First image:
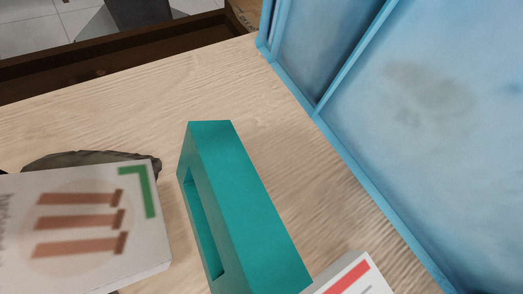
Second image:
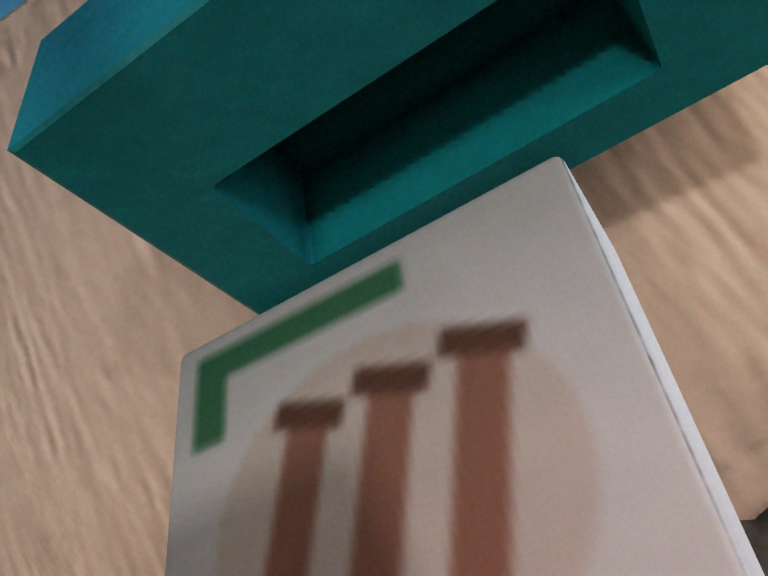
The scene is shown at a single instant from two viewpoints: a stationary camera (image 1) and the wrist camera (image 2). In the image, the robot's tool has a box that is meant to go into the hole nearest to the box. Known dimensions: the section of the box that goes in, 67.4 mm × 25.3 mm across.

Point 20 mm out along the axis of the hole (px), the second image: (458, 219)
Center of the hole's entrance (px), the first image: (200, 220)
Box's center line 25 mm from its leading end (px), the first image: (111, 222)
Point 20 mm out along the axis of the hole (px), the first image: (165, 231)
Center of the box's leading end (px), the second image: (391, 303)
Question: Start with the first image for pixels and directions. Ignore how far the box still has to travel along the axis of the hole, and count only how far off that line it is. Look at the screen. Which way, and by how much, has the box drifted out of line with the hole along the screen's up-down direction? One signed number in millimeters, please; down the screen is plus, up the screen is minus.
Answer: -13.1 mm
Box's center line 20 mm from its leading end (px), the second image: (411, 415)
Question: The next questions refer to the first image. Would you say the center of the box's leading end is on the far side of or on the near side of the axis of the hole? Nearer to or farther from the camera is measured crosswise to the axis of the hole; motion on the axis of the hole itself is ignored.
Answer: Far side
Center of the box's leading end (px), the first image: (159, 210)
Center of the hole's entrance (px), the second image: (431, 128)
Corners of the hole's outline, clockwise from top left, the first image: (188, 164), (225, 272), (212, 281), (182, 184)
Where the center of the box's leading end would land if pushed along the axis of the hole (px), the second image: (374, 216)
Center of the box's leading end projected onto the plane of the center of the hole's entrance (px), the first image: (189, 202)
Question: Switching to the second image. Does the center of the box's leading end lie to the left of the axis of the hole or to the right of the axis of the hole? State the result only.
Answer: Left
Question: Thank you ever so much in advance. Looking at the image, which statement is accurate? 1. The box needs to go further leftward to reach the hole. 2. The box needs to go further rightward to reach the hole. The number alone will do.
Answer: 2
